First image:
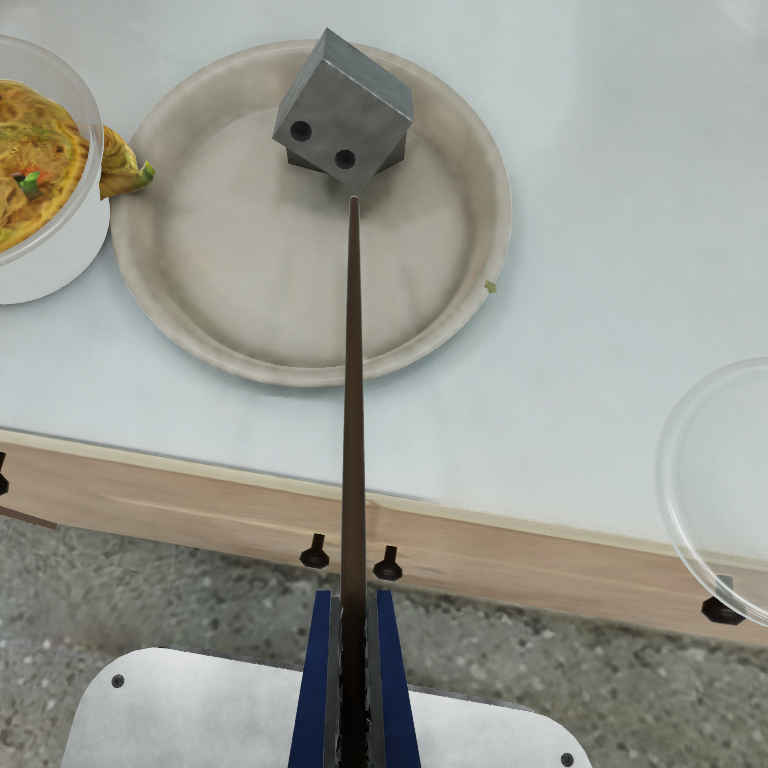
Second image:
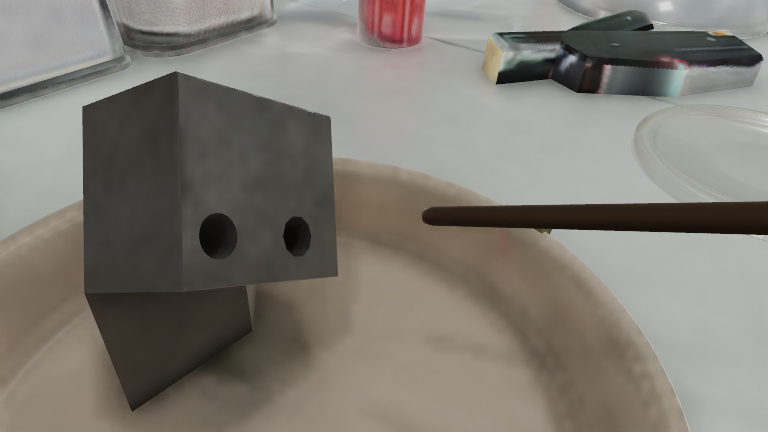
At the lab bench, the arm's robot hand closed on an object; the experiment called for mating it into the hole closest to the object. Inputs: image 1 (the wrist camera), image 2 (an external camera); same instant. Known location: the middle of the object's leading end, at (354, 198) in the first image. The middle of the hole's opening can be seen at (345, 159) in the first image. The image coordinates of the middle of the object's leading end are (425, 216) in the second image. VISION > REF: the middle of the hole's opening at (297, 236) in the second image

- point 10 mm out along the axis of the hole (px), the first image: (344, 170)
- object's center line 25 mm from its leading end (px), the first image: (354, 238)
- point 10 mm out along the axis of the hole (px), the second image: (330, 233)
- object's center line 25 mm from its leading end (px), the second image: (546, 216)
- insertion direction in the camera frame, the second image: [-0.83, 0.09, 0.55]
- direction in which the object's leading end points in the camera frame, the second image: [-0.87, -0.01, 0.49]
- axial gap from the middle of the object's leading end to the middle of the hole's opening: 32 mm
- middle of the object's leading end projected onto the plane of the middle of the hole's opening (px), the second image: (308, 227)
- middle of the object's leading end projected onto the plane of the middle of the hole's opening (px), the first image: (355, 160)

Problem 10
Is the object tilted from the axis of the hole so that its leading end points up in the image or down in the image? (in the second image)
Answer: up

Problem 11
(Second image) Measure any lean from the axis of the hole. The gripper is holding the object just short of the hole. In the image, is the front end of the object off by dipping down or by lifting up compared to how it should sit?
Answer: up

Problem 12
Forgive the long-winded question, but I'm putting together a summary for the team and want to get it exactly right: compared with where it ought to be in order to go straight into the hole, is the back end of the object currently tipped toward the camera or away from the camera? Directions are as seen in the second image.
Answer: Away

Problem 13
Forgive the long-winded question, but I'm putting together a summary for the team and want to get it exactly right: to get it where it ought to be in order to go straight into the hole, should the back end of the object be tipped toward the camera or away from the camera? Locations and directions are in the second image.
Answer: Toward

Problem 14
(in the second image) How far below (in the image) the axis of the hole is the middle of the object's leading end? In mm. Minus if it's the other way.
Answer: -2

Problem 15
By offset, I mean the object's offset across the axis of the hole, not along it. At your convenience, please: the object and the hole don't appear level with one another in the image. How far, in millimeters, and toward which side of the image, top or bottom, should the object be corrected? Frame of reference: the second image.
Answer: Toward the bottom, 2 mm

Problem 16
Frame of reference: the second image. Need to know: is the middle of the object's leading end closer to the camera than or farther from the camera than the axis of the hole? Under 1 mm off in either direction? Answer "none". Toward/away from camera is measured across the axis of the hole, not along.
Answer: farther
